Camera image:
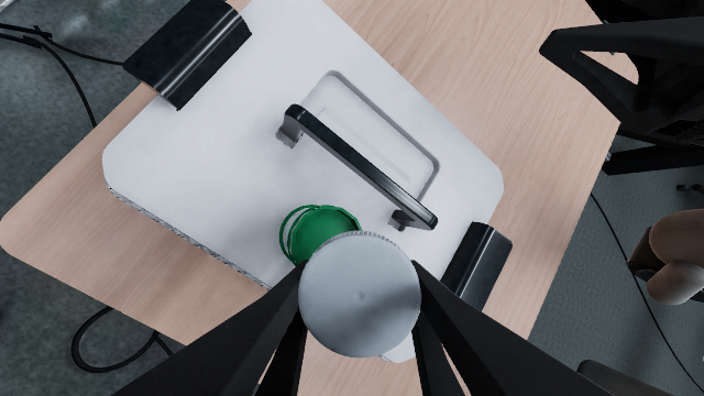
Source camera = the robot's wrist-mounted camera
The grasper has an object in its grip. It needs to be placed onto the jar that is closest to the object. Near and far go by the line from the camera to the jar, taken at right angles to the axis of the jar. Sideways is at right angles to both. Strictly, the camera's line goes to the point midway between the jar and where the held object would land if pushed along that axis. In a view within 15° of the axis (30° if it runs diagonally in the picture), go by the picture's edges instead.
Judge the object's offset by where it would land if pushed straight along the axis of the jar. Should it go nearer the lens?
Yes
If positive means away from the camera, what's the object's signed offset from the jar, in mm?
+9.8 mm
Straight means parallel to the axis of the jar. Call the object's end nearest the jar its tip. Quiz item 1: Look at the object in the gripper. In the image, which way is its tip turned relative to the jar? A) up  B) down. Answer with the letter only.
A
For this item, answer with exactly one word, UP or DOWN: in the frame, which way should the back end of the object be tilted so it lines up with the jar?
UP
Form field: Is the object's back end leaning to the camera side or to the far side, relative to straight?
The back end leans 15.9° to the camera side.
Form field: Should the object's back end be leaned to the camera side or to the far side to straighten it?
The back end should be leaned 15.9° to the far side.
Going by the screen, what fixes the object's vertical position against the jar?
Bring it higher
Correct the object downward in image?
No
